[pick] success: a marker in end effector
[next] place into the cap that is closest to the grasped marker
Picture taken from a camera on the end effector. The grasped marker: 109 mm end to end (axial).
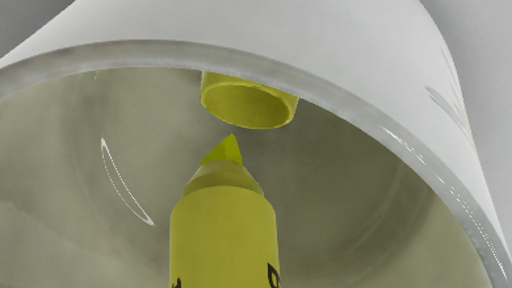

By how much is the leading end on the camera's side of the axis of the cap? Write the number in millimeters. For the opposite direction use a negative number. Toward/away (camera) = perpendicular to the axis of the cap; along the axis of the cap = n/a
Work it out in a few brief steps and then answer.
Leading end at (223, 139), cap at (246, 106)
Gap along the axis ≈ 10.9 mm
Pushed straight in, it lands at (236, 78)
Its miss has a component of 25.1 px toward the camera
Scale that way ≈ 2.83 px/mm
Offset = 25.1 / 2.83 = 8.9 mm
So: 8.9

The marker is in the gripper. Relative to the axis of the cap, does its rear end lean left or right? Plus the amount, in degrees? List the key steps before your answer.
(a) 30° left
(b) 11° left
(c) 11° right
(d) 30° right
Leading end at (223, 139)
20 mm back along its center line: (226, 239)
If it were straight, that would be at (198, 255)
The difference has a component of 24.3 px right
At about 6.64 px/mm, that's 24.3 / 6.64 = 3.7 mm
Its rear end leans asin(3.7 / 20) = 11° that way, so its leading end points left
So: c

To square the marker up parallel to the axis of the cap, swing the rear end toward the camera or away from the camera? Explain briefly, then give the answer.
If it were straight, the marker would be seen about 65° from end-on
It's seen about 48° from end-on
Its rear end leans 65 - 48 = 17° toward the camera, so its leading end points away from the camera
So: Away

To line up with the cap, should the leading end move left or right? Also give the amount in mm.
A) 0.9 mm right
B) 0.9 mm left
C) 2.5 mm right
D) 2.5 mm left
C
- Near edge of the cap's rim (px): (251, 86)
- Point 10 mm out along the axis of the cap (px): (235, 160)
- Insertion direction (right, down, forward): [0.18, -0.93, 0.33]
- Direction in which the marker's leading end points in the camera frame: [-0.05, -0.81, 0.58]
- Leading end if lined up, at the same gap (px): (234, 165)
